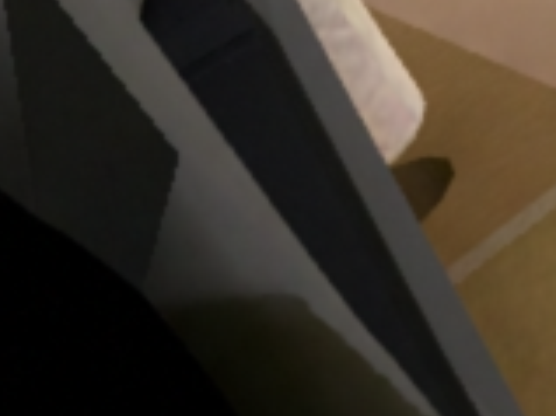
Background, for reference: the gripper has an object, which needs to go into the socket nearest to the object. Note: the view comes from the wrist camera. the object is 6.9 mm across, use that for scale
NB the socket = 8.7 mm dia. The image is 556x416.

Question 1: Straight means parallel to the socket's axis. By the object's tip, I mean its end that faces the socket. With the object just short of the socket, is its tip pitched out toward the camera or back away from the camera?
Back away from the camera

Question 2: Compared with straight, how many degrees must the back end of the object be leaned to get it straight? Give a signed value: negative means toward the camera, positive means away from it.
+5°
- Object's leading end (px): (360, 151)
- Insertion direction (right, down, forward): [0.54, 0.83, 0.15]

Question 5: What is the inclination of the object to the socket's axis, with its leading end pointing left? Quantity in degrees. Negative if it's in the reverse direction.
0

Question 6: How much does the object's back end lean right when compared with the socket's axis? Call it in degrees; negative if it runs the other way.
0
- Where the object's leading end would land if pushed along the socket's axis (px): (380, 181)
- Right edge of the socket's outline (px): (452, 161)
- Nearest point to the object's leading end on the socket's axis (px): (341, 193)

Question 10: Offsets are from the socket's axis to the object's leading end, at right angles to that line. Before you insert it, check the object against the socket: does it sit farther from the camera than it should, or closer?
Farther
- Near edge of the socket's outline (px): (382, 255)
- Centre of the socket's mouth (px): (362, 223)
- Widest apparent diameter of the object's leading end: 166 px
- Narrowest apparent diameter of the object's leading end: 64 px
